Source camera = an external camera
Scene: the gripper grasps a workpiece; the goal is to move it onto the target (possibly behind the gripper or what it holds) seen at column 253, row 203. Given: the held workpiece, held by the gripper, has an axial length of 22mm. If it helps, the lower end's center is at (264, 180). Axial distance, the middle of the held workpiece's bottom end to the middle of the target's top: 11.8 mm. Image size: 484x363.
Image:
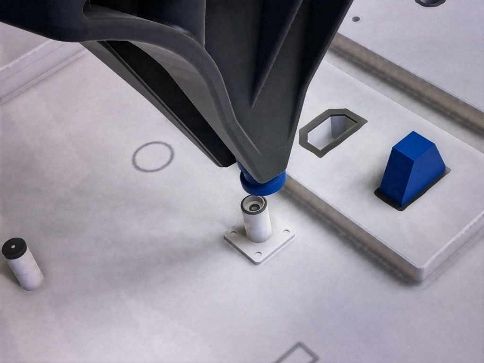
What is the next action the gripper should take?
Tilt the workpiece's top 3.5° right, pivoting on its lower end. Move the workpiece 4 mm left and 2 mm away from the camera. Then slide it straight on.
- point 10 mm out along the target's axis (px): (249, 182)
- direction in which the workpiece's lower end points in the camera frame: [0.19, 0.67, 0.72]
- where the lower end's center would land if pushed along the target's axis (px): (268, 205)
